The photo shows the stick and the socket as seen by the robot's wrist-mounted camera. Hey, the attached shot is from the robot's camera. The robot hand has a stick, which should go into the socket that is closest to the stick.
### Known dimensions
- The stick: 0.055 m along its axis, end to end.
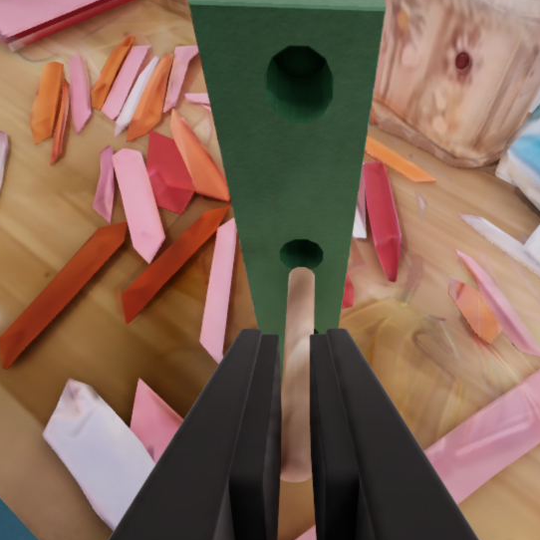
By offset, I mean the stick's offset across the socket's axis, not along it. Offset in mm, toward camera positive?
5.5 mm
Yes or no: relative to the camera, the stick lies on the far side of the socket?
No
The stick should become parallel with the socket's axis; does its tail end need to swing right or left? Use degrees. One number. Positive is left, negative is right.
-1
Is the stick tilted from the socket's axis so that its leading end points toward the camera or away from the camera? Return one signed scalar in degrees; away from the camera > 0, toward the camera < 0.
+8
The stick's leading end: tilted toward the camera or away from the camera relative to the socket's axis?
Away
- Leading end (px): (301, 275)
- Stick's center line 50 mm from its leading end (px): (295, 453)
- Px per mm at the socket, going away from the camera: 2.5
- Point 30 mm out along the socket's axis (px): (300, 345)
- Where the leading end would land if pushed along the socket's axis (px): (302, 241)
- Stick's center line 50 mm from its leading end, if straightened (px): (300, 463)
